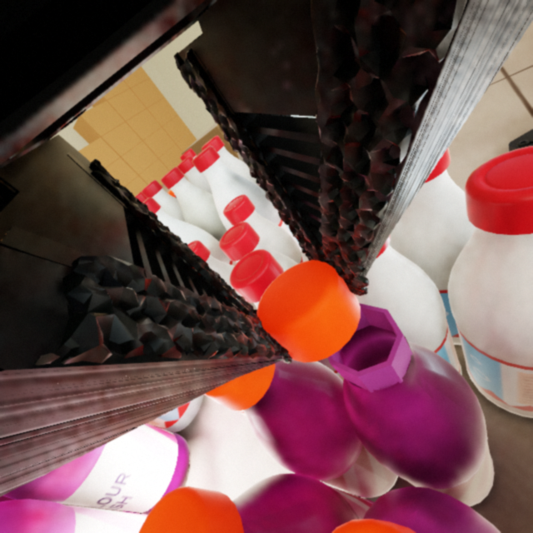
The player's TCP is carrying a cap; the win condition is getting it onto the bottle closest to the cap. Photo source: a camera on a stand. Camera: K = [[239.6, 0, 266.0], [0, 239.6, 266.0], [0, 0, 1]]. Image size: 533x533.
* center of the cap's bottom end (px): (316, 320)
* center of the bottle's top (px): (359, 336)
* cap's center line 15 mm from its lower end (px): (292, 291)
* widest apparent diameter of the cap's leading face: 90 px
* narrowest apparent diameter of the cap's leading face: 63 px
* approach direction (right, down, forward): [0.55, 0.64, 0.53]
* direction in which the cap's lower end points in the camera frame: [0.59, 0.69, 0.41]
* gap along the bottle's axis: 6.2 mm
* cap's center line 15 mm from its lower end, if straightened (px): (295, 294)
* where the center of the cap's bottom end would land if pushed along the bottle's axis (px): (324, 329)
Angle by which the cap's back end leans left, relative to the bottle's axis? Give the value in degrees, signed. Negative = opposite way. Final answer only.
1
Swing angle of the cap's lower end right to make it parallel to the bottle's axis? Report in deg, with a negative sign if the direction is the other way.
-1
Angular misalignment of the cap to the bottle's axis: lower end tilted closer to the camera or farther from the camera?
closer
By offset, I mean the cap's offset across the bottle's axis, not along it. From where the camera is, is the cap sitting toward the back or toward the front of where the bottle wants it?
back
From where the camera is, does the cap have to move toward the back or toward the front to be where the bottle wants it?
front
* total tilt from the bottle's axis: 8°
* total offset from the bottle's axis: 12.4 mm
